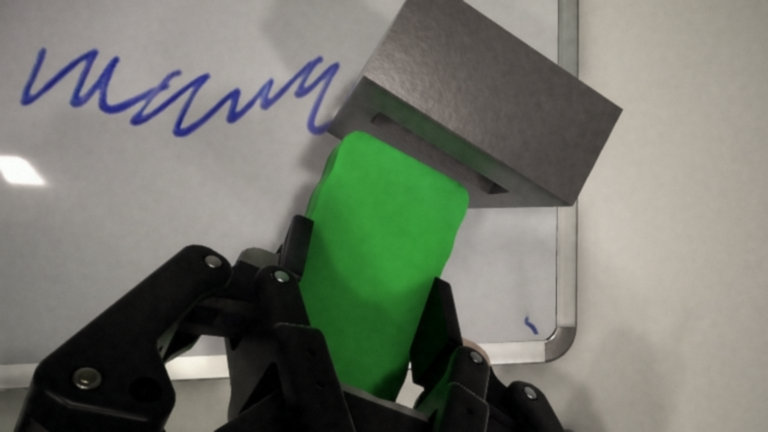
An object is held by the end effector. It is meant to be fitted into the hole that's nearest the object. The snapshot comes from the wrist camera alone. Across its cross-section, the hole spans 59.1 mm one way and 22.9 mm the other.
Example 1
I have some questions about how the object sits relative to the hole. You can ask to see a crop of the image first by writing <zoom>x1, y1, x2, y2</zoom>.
<zoom>220, 22, 630, 432</zoom>
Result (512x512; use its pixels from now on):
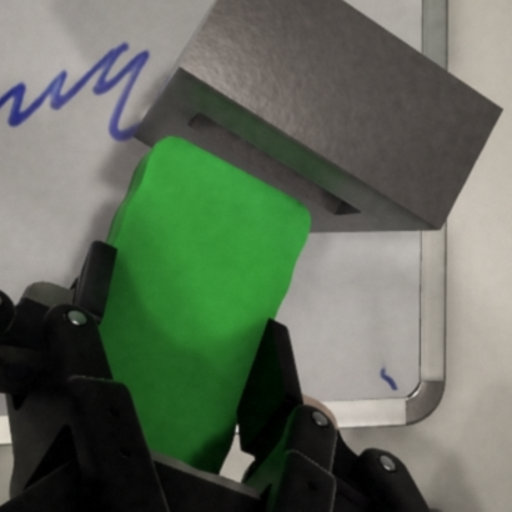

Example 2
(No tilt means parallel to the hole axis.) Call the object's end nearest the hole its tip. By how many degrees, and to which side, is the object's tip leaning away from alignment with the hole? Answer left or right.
7 degrees, left

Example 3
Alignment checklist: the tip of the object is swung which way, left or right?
left

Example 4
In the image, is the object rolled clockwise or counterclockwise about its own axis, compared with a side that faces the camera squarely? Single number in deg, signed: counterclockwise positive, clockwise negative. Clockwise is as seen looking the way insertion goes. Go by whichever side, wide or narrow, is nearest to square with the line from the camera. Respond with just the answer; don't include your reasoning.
-15

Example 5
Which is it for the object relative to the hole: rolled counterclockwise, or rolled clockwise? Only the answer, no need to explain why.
Clockwise

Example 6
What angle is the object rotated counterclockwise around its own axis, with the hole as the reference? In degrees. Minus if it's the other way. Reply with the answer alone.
-3

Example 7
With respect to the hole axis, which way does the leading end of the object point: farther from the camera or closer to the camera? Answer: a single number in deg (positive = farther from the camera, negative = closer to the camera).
10

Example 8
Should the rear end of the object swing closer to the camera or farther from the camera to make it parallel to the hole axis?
Farther

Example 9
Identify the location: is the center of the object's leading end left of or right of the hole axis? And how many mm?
10 mm left

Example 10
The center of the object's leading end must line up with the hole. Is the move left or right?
Right

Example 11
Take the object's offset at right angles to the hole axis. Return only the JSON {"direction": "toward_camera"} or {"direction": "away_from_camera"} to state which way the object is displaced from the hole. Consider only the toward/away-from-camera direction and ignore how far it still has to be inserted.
{"direction": "away_from_camera"}

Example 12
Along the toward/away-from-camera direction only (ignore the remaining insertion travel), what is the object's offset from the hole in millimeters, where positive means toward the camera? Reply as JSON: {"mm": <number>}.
{"mm": -4}
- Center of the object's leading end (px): (232, 175)
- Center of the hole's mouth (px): (272, 167)
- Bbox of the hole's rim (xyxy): [185, 111, 364, 215]
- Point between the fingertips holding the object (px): (178, 304)
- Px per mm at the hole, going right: 3.2
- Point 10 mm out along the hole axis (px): (257, 195)
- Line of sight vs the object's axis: 68°
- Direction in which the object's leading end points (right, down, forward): [0.36, -0.89, 0.27]
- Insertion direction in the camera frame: [0.48, -0.87, 0.09]
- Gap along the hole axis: 8 mm
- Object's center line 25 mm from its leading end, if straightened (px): (194, 244)
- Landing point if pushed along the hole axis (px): (243, 155)
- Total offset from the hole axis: 11 mm
